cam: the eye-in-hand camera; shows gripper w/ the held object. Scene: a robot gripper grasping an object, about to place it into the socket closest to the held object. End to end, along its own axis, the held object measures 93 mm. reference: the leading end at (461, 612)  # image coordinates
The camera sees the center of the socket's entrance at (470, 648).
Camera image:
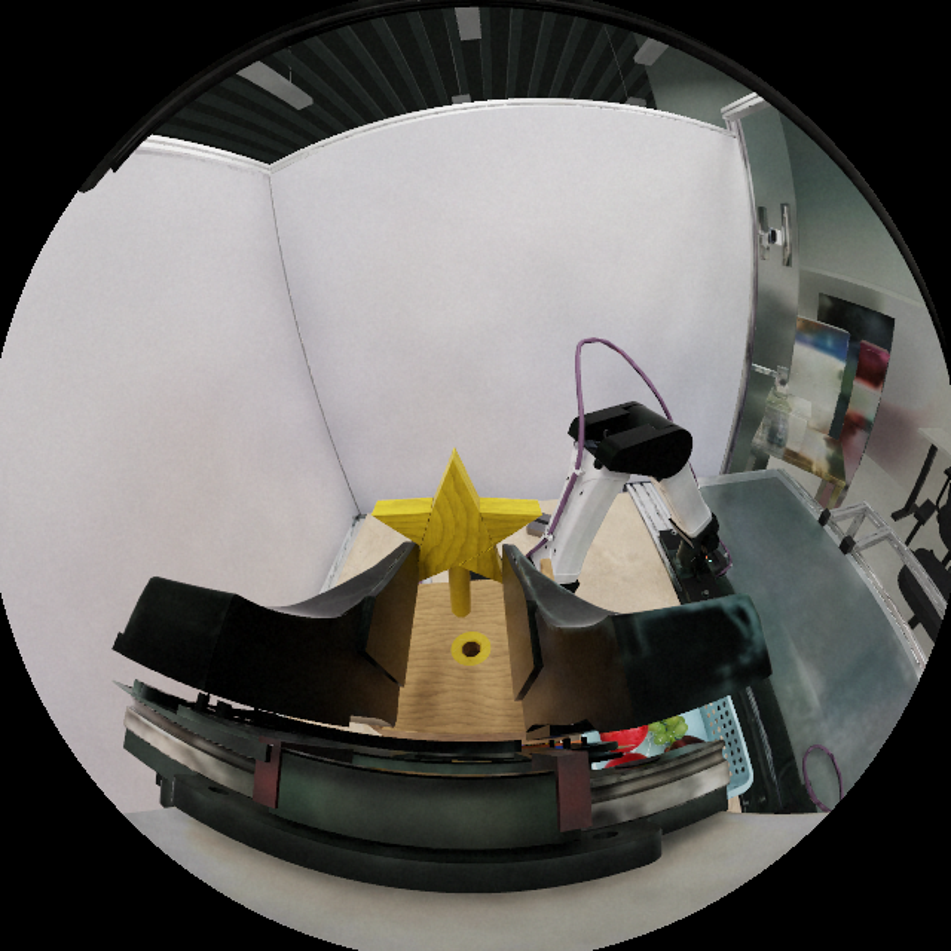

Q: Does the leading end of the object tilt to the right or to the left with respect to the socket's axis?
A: left
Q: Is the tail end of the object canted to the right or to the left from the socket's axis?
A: right
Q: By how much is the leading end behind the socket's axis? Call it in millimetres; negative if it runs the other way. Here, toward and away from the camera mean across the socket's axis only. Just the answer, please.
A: 4
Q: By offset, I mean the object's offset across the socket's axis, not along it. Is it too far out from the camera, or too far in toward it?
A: Too far out from the camera, 4 mm.
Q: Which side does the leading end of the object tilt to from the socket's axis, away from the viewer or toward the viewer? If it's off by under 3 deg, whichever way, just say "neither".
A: neither
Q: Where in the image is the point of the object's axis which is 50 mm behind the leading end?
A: (457, 541)
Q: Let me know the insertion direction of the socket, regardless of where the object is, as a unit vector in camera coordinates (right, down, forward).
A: [0.13, 0.83, 0.54]
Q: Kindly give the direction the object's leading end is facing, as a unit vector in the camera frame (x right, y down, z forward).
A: [0.01, 0.87, 0.49]
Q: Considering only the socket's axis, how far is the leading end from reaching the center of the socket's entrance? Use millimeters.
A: 34 mm
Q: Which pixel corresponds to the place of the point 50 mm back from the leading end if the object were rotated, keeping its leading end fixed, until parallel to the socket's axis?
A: (442, 546)
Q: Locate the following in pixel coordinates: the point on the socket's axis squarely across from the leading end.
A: (461, 619)
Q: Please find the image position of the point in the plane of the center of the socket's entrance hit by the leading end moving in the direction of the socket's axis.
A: (470, 641)
